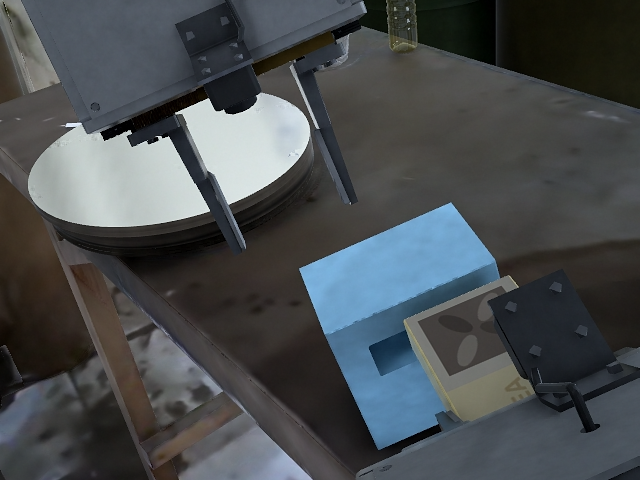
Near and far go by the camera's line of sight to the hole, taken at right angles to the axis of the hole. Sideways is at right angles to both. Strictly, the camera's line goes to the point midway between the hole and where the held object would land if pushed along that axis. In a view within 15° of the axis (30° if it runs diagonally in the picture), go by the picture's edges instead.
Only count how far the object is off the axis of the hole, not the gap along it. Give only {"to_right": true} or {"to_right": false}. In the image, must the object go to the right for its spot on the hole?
{"to_right": false}
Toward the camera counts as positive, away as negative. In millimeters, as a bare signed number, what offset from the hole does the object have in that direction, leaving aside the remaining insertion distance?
17.8
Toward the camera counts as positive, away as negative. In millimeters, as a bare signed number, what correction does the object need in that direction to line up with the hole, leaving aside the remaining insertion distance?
-17.8
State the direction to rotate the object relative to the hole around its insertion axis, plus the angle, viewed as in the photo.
counterclockwise, 2°
